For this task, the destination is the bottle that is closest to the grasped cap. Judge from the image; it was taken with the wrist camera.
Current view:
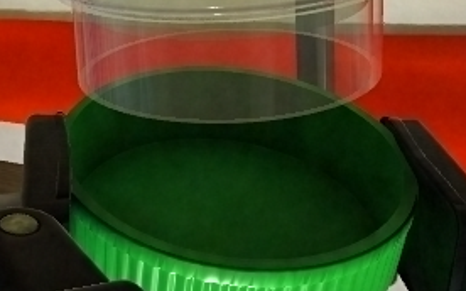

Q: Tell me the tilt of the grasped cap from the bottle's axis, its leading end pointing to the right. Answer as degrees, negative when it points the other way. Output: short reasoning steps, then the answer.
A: Leading end at (231, 150)
10 mm back along its center line: (224, 198)
If it were straight, that would be at (233, 204)
The difference has a component of 8.1 px to the left
At about 5.95 px/mm, that's 8.1 / 5.95 = 1.4 mm
Its rear end leans asin(1.4 / 10) = 8° that way, so its leading end points to the right
Answer: 8

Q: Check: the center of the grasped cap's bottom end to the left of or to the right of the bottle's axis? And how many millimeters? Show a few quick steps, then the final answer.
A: Leading end at (231, 150), bottle at (225, 69)
Gap along the axis ≈ 11.9 mm
Pushed straight on, it lands at (228, 83)
Its miss has a component of 2.8 px to the right
Scale that way ≈ 6.12 px/mm
Offset = 2.8 / 6.12 = 0.5 mm
Answer: right, 0.5 mm

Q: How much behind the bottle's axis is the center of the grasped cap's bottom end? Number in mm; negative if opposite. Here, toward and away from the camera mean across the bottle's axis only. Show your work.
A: Leading end at (231, 150), bottle at (225, 69)
Gap along the axis ≈ 11.9 mm
Pushed straight on, it lands at (228, 83)
Its miss has a component of 13.4 px toward the viewer
Scale that way ≈ 1.99 px/mm
Offset = 13.4 / 1.99 = 6.7 mm
Answer: -6.7

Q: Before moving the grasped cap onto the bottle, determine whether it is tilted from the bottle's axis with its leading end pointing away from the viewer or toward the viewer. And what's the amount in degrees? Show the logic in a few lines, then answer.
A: Leading end at (231, 150)
10 mm back along its center line: (224, 198)
If it were straight, that would be at (233, 204)
The difference has a component of 4.4 px away from the viewer
At about 2.67 px/mm, that's 4.4 / 2.67 = 1.6 mm
Its rear end leans asin(1.6 / 10) = 9° that way, so its leading end points toward the viewer
Answer: toward, 9 degrees
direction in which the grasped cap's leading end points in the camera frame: [0.01, -0.88, -0.48]
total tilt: 12 degrees
